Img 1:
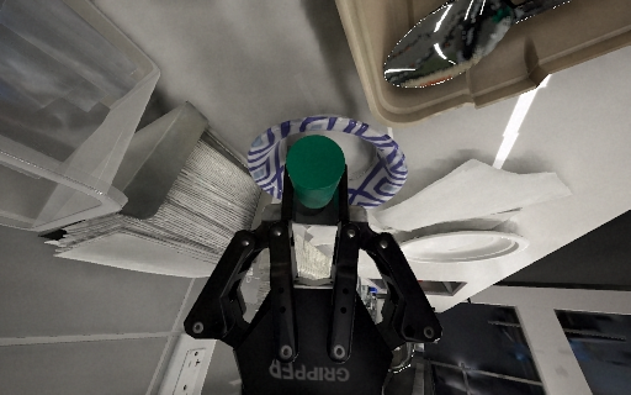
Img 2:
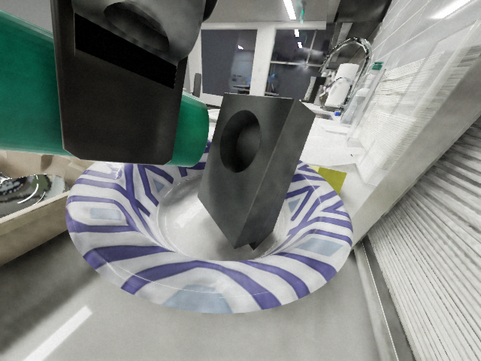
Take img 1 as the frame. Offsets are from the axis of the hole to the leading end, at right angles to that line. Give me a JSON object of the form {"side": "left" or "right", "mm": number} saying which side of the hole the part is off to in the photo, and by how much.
{"side": "right", "mm": 3.9}
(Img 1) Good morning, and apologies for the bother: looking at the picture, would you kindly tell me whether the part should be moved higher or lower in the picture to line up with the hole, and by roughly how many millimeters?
Lower, by 1.9 mm
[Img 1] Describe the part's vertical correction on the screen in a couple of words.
Move it down
